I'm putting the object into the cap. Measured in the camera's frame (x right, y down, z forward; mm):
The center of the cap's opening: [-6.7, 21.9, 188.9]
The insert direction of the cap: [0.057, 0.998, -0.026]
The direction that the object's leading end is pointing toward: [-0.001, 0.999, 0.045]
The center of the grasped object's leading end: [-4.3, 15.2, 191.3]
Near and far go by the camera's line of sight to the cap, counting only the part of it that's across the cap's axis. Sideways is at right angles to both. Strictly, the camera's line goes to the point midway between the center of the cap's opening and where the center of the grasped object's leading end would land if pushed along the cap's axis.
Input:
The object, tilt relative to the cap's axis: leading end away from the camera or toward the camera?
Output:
away

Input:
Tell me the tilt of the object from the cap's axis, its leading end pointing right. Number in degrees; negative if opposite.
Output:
-3

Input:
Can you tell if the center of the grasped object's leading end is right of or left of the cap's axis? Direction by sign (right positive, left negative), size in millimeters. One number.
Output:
2.9

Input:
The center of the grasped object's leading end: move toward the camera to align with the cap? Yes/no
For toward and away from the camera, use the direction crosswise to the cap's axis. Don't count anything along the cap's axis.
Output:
yes
